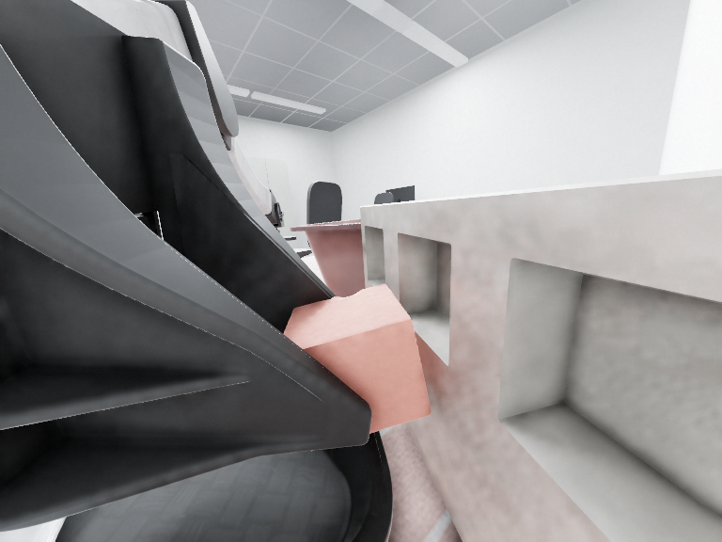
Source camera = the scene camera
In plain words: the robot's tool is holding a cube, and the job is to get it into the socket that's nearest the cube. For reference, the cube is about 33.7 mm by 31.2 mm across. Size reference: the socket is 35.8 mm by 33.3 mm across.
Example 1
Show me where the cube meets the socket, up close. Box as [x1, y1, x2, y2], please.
[160, 92, 610, 542]
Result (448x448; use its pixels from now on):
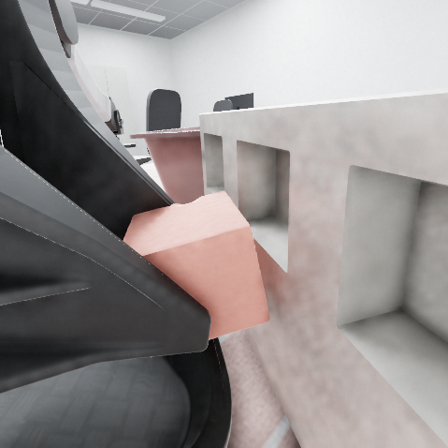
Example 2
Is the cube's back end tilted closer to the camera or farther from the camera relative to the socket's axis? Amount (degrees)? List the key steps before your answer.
If it were straight, the cube would be seen about 71° from end-on
It's seen about 82° from end-on
Its back end leans 82 - 71 = 11° farther from the camera, so its leading end points closer to the camera
Answer: Farther, 11°
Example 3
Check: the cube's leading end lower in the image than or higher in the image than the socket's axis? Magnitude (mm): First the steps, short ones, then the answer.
Leading end at (245, 246), socket at (257, 195)
Gap along the axis ≈ 4.6 mm
Pushed straight in, it lands at (257, 243)
Its miss has a component of 47.2 px down in the image
Scale that way ≈ 3.1 px/mm
Offset = 47.2 / 3.1 = 15.2 mm
Answer: Lower, 15.2 mm
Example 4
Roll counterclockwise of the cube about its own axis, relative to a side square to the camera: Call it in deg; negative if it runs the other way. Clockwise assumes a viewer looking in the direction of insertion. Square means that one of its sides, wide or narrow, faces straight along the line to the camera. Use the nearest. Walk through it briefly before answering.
Across its leading end, its midline runs from (235, 203) to (253, 284)
Square to the camera, that would run from (231, 201) to (260, 295)
So it's rolled about 32° clockwise
Answer: -32
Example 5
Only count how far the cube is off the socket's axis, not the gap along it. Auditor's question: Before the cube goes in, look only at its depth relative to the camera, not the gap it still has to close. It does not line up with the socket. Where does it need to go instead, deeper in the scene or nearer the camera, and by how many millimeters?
Nearer the camera, 7.9 mm
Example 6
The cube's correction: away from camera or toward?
Toward the camera.
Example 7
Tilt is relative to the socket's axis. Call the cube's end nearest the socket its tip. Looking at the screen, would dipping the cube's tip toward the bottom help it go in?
Yes
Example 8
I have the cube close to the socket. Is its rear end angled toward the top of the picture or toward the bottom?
Bottom
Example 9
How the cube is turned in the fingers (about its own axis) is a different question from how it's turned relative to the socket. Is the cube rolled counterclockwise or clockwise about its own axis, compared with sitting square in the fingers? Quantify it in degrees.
Counterclockwise, 5°
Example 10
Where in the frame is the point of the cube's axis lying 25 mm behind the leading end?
(173, 266)
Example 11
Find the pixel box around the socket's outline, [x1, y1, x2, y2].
[236, 139, 290, 274]
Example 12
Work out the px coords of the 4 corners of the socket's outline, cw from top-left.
(236, 139), (290, 151), (287, 274), (238, 221)
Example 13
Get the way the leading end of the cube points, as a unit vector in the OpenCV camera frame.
[0.97, -0.26, 0.05]
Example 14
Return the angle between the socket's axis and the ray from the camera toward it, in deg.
66°
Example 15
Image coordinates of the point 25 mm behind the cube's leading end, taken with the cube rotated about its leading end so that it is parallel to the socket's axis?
(171, 259)
